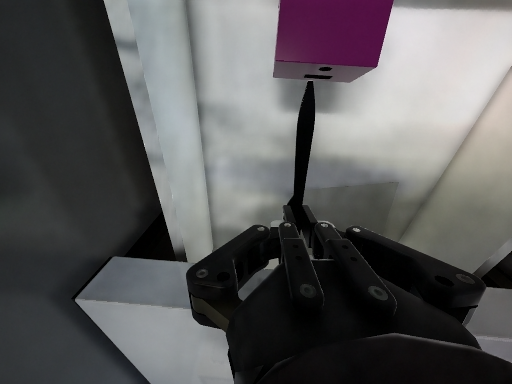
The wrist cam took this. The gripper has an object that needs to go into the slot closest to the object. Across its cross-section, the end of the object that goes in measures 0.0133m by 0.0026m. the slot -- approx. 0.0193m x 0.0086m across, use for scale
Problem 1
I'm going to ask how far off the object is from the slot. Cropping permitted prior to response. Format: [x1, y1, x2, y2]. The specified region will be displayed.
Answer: [270, 60, 370, 160]
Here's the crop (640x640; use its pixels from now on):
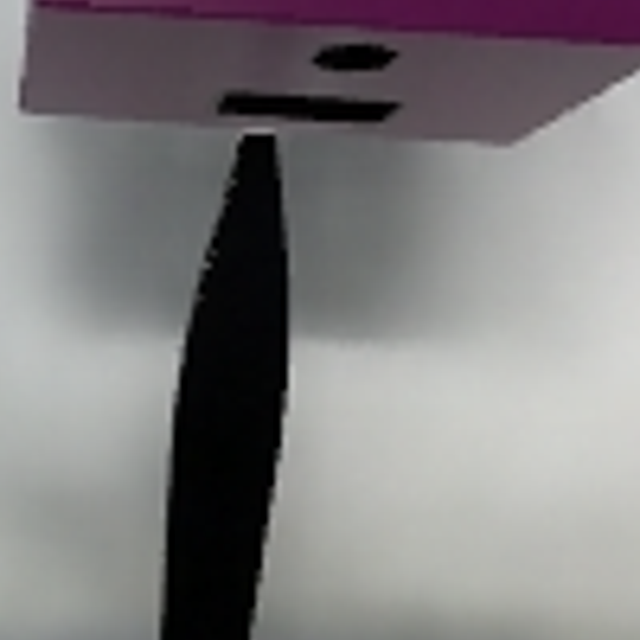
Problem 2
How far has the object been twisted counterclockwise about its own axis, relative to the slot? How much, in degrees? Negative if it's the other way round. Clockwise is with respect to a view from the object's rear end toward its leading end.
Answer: -2
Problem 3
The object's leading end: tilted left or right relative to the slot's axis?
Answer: Left
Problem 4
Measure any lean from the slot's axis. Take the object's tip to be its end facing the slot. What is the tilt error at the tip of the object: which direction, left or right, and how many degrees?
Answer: Left, 3°
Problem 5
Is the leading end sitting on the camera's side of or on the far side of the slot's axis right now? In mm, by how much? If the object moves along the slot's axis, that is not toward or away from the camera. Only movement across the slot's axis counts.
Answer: Hard to tell from this view: probably between 9.0 mm to the camera's side and 2.0 mm to the far side. A closer look or another angle would help.
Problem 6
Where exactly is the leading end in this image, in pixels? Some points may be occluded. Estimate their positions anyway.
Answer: (258, 135)
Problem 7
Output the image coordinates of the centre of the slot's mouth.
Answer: (305, 108)
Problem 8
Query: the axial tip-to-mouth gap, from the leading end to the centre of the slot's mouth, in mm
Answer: 3.2 mm
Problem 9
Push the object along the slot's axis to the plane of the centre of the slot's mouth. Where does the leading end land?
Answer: (263, 103)
